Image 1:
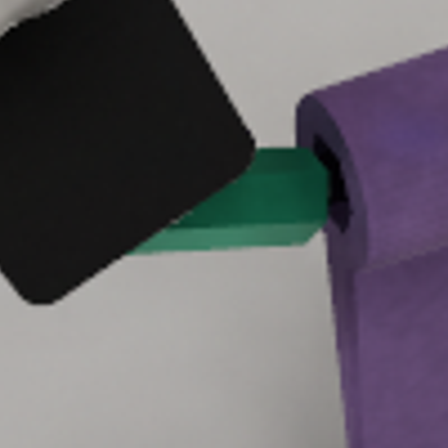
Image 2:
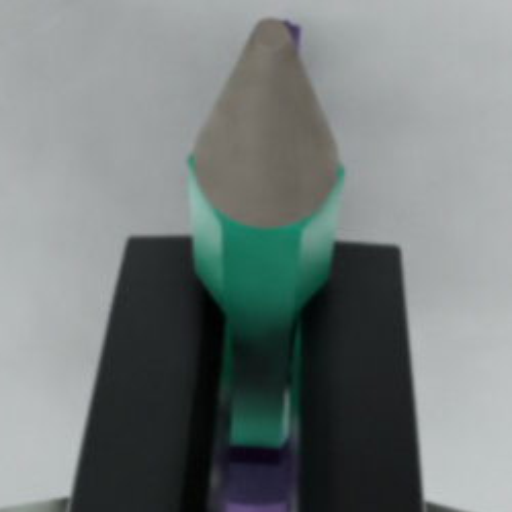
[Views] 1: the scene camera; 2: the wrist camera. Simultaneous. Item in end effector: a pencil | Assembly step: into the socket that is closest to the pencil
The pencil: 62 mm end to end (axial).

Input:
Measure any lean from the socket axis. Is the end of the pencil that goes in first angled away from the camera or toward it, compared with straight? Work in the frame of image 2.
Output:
away
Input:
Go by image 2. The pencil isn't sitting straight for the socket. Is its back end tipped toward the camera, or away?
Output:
Toward
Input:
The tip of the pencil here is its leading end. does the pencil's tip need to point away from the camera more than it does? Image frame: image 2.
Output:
no
